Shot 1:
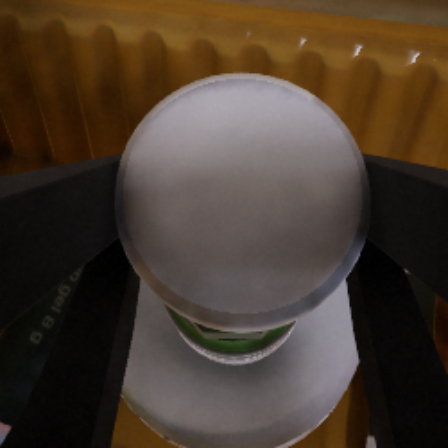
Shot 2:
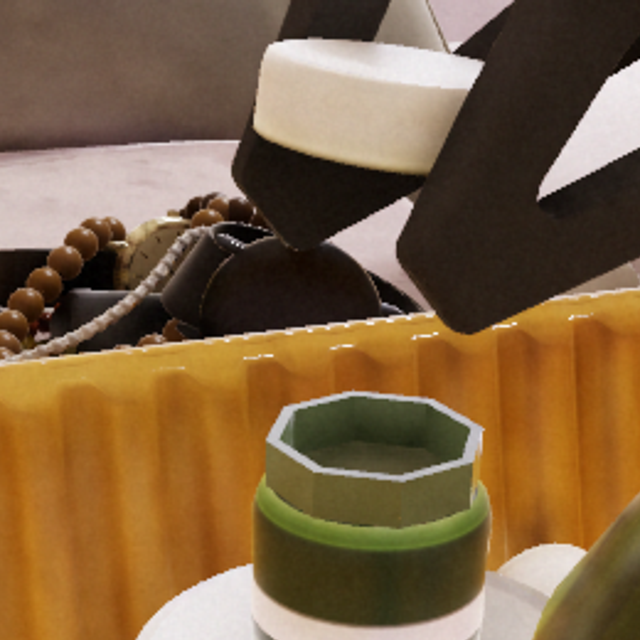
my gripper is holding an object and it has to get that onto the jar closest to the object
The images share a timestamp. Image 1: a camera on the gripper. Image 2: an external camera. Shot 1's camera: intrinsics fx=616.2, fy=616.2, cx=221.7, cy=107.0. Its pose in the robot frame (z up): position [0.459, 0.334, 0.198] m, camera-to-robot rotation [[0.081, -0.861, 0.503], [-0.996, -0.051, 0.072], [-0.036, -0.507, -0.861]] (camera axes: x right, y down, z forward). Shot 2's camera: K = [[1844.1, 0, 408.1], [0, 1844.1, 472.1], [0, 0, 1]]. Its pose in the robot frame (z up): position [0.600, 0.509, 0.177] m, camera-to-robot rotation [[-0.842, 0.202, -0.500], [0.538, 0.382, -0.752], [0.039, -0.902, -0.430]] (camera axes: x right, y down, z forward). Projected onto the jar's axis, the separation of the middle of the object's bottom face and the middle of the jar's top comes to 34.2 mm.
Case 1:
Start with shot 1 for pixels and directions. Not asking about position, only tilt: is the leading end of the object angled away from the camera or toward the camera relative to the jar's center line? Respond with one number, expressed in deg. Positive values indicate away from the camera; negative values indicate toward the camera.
+7.0
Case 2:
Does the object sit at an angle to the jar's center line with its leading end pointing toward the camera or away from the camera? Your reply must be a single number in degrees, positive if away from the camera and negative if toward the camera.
+7.0
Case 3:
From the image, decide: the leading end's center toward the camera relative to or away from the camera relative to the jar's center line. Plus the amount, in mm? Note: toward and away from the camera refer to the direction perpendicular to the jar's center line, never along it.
toward, 2 mm
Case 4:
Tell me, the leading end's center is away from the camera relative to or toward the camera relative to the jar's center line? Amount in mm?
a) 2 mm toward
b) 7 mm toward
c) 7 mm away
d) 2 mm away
a
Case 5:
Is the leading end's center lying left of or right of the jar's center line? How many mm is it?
right, 2 mm
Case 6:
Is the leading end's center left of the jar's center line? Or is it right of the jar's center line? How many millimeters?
right, 2 mm
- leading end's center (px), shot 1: (241, 206)
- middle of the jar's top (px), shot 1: (232, 262)
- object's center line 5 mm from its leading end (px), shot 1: (241, 196)
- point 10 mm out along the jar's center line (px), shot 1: (231, 245)
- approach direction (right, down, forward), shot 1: [0.04, 0.51, 0.86]
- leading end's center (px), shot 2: (392, 147)
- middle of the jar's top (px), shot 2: (376, 432)
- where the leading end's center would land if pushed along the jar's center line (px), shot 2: (383, 422)
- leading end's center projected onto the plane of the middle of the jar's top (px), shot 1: (243, 275)
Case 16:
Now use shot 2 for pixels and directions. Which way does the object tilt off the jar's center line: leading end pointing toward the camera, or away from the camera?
toward
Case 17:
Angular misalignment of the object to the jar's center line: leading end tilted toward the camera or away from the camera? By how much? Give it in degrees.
toward, 4.5°
